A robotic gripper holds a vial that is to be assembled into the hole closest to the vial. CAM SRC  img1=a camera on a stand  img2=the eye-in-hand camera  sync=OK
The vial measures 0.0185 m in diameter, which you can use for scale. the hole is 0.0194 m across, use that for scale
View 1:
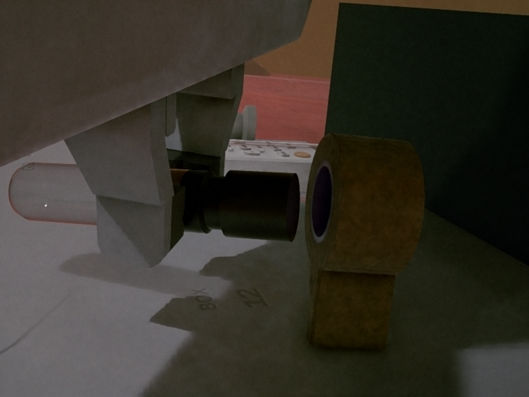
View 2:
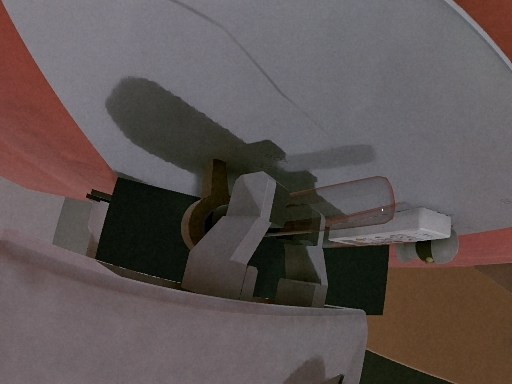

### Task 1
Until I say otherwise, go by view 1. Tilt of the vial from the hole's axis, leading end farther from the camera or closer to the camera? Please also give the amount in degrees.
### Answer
Closer, 23 deg
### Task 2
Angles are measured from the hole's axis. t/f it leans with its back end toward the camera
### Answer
false
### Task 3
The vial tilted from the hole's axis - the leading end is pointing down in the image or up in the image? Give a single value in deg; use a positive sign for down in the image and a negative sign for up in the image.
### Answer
-1
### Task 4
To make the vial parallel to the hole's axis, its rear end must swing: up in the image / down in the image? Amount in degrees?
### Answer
Up, 1 deg
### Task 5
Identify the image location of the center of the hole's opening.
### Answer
(321, 201)
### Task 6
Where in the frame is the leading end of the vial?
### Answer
(293, 207)
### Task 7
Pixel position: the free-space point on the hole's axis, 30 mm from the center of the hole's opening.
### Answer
(211, 191)
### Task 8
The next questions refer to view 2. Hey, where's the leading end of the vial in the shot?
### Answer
(225, 222)
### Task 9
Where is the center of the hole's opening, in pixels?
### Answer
(221, 227)
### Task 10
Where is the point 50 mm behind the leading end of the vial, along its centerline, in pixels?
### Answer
(310, 211)
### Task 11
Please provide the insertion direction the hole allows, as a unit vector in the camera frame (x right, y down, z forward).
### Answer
[-0.46, 0.15, 0.87]
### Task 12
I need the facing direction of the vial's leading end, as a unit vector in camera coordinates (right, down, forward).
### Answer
[-0.77, 0.17, 0.62]
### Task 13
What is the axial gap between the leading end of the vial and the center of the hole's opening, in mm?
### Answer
7.6 mm
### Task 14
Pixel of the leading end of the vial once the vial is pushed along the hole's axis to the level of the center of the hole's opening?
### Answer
(220, 223)
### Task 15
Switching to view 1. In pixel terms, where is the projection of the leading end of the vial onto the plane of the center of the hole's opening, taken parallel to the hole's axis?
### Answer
(321, 209)
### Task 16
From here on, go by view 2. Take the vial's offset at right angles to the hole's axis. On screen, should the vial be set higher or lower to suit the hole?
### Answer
lower
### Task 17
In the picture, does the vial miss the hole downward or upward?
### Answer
It misses upward in the picture.
